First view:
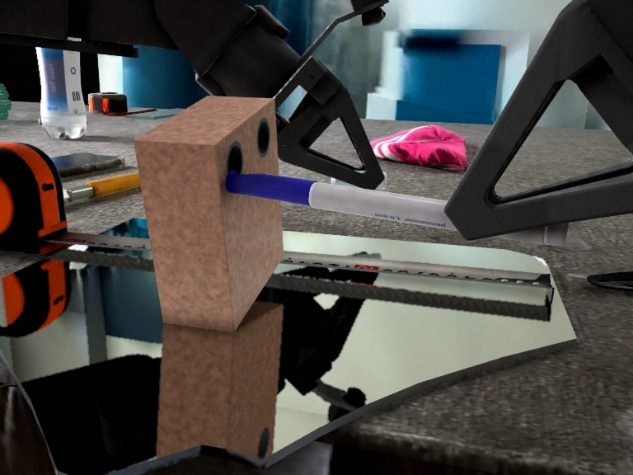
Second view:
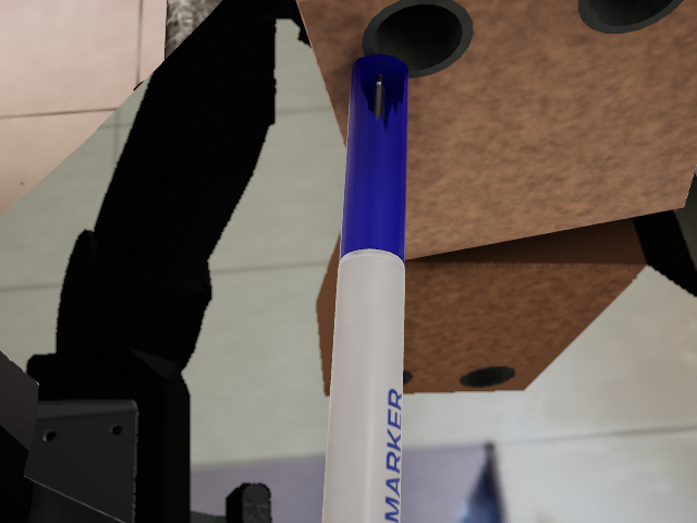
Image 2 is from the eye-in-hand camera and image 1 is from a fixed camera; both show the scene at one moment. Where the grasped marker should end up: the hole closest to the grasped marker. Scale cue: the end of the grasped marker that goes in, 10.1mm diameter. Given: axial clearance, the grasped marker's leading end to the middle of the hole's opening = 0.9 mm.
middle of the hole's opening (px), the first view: (235, 163)
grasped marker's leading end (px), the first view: (231, 180)
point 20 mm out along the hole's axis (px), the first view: (279, 166)
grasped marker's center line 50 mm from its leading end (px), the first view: (341, 197)
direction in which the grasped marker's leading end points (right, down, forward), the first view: [-0.91, -0.16, 0.37]
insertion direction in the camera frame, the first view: [-0.97, -0.09, 0.24]
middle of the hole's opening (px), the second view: (417, 39)
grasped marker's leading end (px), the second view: (379, 72)
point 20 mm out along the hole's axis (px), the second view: (436, 130)
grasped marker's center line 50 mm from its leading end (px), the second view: (369, 333)
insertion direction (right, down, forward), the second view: [-0.10, -0.86, 0.50]
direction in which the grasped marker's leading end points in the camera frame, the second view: [0.05, -0.88, 0.47]
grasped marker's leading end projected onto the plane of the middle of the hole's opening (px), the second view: (379, 68)
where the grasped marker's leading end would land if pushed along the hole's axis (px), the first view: (229, 180)
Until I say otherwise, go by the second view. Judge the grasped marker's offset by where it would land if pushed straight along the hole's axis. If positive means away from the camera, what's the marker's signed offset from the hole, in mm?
+5 mm
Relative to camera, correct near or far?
Near
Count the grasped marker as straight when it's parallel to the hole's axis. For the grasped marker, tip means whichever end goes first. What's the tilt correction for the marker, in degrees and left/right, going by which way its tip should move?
9° left
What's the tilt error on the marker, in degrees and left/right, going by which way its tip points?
9° right
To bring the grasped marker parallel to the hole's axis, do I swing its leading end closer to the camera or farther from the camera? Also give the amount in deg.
0 deg
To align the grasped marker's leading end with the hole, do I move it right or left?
right
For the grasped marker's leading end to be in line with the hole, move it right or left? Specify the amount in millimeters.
right, 7 mm
